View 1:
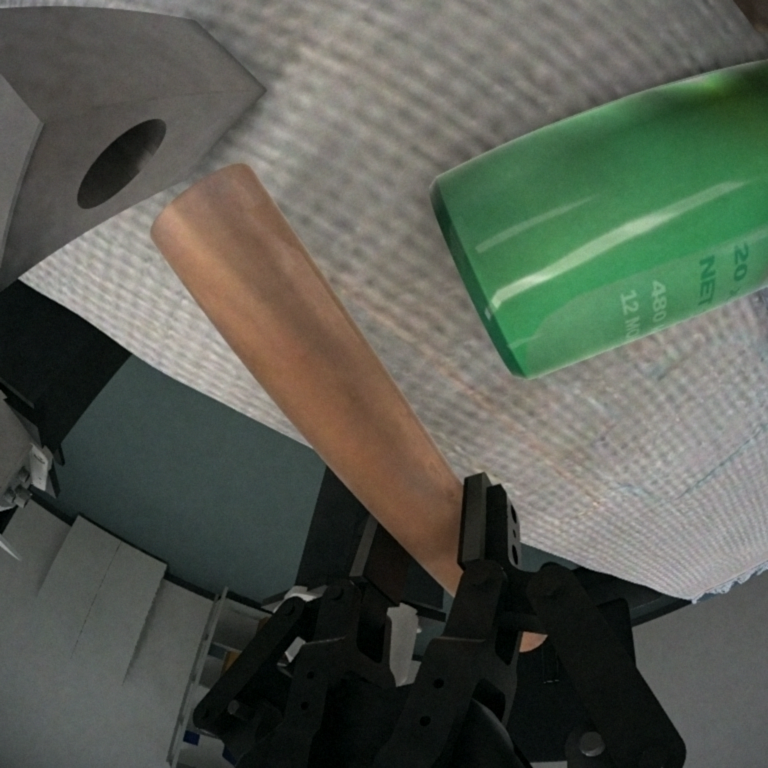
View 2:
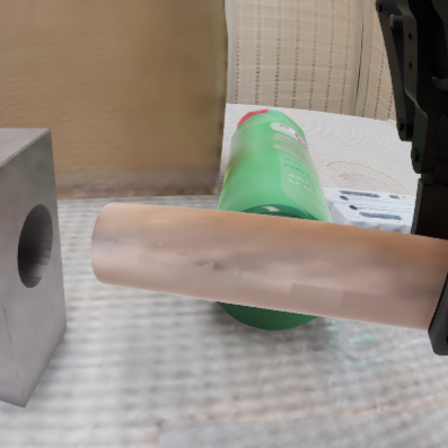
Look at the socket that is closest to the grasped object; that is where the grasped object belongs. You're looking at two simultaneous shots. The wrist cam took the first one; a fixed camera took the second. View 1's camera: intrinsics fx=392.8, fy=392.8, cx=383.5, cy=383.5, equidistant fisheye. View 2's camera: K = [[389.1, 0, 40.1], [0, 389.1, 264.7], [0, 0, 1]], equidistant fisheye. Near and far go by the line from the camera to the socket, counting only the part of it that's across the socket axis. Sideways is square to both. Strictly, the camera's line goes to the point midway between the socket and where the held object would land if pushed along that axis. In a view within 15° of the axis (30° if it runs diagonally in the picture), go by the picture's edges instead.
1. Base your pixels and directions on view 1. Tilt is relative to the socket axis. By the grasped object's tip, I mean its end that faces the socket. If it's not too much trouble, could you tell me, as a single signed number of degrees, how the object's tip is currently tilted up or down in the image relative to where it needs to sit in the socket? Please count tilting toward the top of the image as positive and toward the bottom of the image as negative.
+9°
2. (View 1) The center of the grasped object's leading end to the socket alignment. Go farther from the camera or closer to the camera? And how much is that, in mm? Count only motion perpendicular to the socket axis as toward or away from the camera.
farther, 4.9 mm
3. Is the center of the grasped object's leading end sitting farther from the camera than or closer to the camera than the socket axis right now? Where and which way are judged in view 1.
closer
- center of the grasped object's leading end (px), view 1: (196,197)
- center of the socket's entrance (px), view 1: (122,164)
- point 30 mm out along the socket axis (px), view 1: (194,240)
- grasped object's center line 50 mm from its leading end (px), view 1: (309,355)
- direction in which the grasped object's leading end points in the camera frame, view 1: [-0.51, -0.75, -0.42]
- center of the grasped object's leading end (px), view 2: (105,242)
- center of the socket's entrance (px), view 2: (36,246)
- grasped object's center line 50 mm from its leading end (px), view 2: (247,259)
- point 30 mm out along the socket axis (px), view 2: (118,258)
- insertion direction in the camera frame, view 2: [-0.92, -0.15, 0.37]
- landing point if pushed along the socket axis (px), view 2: (46,235)
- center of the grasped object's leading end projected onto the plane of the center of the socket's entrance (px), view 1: (139,137)
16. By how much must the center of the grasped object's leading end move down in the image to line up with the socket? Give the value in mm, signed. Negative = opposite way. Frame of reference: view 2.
4.6
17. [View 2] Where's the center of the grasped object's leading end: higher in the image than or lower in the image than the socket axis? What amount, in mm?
higher, 4.6 mm
